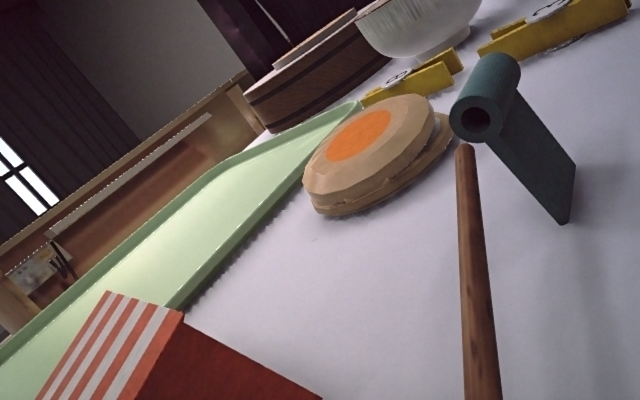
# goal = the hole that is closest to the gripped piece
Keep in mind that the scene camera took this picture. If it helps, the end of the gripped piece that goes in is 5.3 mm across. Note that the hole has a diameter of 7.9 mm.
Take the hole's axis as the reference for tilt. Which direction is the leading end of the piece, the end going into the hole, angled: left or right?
left

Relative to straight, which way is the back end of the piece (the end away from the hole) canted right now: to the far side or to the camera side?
Camera side

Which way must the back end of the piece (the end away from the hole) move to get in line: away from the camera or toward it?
Away from the camera

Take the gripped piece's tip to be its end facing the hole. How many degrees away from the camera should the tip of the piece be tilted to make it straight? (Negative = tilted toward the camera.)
-3.3°

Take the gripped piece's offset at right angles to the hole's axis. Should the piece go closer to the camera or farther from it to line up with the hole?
Closer
